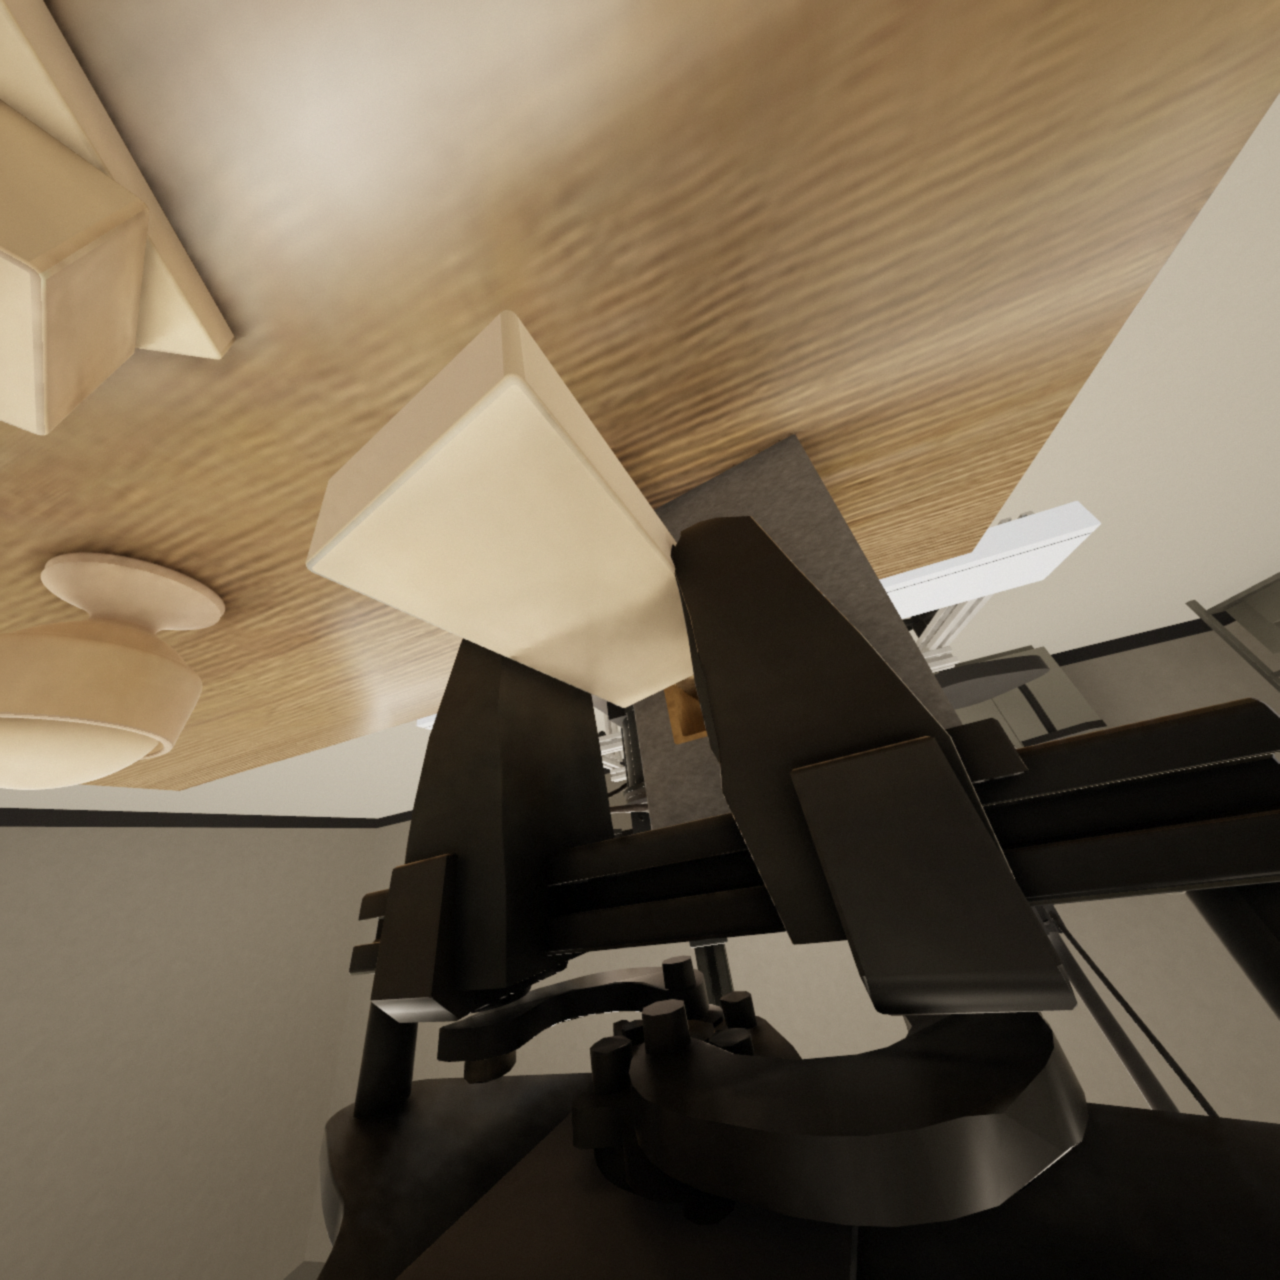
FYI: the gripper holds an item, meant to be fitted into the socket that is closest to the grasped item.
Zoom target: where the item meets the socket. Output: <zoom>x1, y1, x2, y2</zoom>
<zoom>230, 320, 960, 1050</zoom>
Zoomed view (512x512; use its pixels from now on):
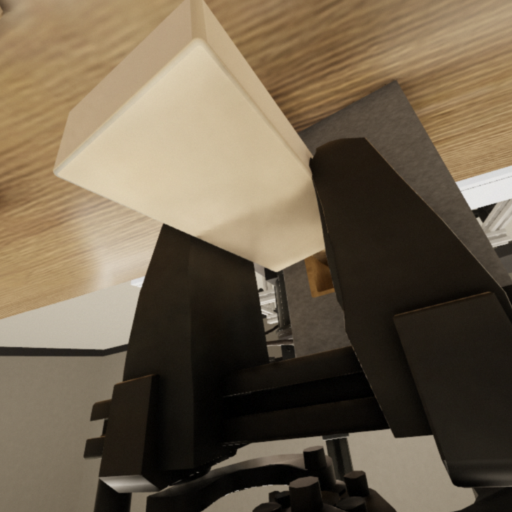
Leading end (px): [309, 235]
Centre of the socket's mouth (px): [348, 261]
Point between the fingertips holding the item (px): [270, 196]
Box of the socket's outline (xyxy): [309, 229, 396, 292]
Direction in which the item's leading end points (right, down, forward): [0.48, 0.37, 0.80]
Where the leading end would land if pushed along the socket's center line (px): [339, 259]
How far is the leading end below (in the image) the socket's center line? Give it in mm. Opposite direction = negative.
-1.4
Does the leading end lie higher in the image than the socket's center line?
Yes
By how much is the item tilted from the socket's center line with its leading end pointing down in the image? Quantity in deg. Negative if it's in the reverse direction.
0
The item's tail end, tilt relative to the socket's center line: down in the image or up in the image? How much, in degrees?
0 deg
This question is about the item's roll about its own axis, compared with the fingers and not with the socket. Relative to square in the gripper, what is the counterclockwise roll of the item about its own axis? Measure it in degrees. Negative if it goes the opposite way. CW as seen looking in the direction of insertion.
7
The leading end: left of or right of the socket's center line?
Left
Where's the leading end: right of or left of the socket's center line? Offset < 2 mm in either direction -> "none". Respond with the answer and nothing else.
Left
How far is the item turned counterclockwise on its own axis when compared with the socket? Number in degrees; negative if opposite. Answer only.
8
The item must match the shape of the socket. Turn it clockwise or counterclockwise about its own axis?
Clockwise
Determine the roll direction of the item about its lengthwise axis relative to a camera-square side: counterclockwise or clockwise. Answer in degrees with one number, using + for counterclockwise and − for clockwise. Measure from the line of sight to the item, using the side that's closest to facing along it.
-27
